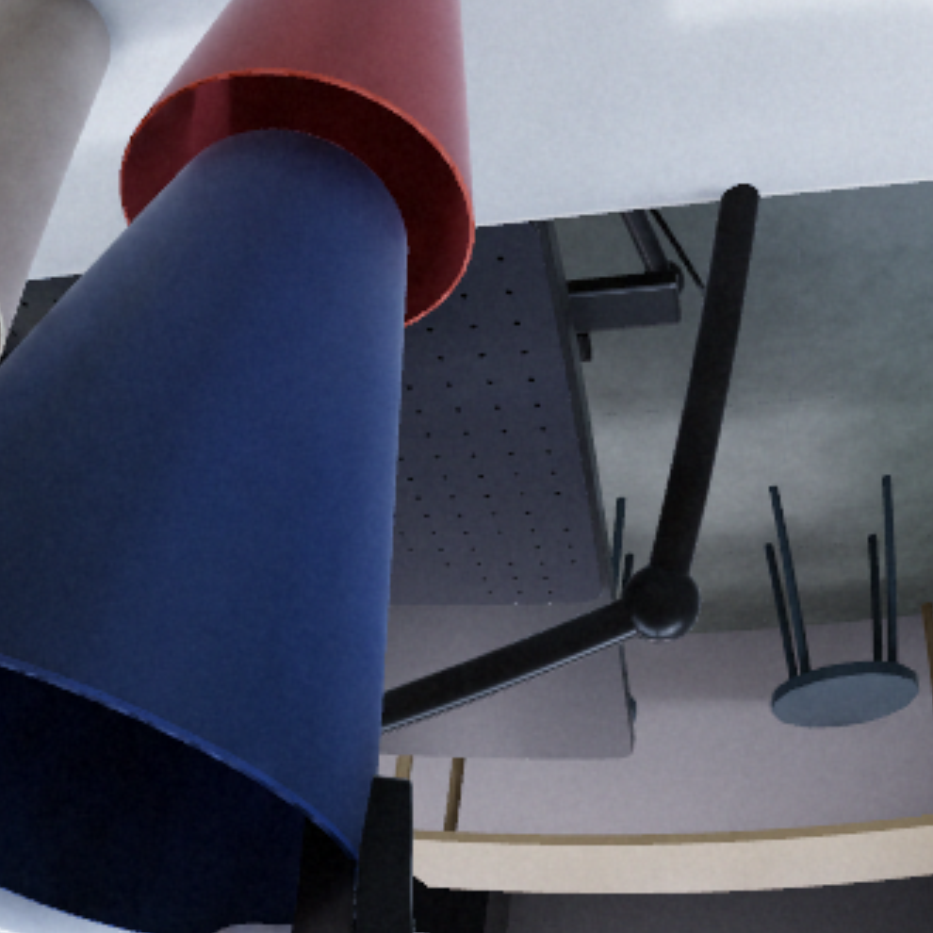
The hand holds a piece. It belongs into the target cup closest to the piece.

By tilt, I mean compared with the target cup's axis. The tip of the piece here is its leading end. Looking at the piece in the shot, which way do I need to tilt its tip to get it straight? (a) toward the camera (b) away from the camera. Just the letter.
a

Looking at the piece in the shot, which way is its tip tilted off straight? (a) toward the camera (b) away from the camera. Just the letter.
b

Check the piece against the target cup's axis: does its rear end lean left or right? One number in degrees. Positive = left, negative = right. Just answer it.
4

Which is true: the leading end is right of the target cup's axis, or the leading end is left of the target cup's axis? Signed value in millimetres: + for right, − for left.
-0.3

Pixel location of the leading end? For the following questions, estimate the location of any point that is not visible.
[287, 235]

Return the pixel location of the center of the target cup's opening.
[292, 220]

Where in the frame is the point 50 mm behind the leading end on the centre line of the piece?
[232, 362]

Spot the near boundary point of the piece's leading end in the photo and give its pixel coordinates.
[318, 133]

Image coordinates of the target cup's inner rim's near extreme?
[333, 81]

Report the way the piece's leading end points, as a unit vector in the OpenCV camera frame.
[0.17, -0.58, 0.80]

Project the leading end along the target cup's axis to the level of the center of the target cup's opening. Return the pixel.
[291, 219]

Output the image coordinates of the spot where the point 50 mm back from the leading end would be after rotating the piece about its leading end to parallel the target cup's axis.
[241, 395]
